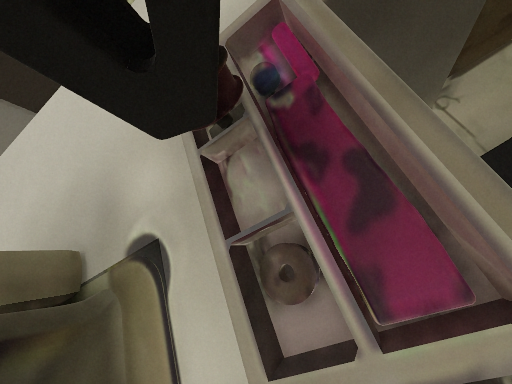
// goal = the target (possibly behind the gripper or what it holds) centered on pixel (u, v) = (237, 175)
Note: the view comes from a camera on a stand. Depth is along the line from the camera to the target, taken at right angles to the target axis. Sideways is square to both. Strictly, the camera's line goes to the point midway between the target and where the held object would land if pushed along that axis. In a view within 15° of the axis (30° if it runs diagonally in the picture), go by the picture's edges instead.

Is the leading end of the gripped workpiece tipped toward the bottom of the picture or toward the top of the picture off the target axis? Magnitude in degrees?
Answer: Down, 13°

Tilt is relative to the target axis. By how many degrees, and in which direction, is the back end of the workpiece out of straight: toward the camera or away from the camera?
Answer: 11°, away from the camera

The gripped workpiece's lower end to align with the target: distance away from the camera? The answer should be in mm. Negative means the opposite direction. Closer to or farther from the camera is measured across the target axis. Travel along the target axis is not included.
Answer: 0.9

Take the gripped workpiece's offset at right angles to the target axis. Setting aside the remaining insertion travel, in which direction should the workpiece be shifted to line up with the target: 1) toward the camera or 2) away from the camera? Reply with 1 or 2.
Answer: 2

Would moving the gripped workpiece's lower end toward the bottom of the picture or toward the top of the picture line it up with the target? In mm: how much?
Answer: Down, 13.5 mm

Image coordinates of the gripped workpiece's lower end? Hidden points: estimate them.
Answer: (209, 102)

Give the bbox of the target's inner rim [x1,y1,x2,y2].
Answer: [198, 116, 291, 240]

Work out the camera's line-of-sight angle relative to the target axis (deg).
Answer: 37°

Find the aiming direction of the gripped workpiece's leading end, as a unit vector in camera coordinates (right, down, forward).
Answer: [0.41, 0.50, 0.76]

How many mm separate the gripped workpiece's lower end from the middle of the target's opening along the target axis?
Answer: 30.7 mm

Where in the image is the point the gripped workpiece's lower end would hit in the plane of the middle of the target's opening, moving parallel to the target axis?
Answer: (258, 149)
